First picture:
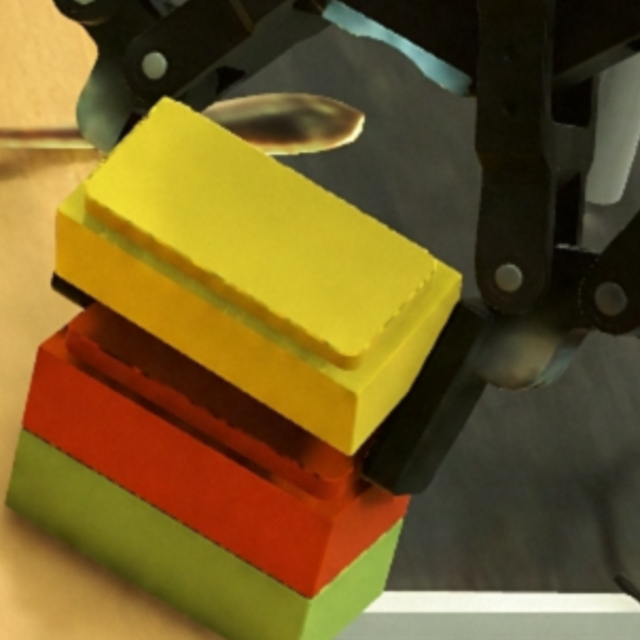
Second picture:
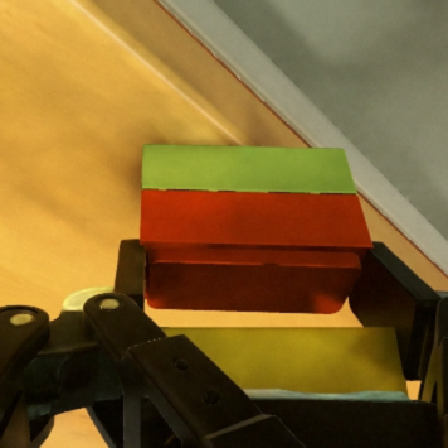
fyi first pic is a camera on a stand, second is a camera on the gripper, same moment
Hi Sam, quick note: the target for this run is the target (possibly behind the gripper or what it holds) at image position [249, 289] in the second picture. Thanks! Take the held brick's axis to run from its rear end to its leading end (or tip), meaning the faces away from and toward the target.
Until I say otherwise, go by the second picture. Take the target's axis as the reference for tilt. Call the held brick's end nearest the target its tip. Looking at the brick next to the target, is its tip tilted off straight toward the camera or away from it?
Its tip is tilted off toward the camera.
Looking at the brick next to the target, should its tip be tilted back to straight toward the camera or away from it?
Its tip should be tilted back away from the camera.
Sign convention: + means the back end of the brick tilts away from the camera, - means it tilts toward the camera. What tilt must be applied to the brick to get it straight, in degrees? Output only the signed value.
-18
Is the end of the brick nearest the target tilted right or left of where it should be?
right
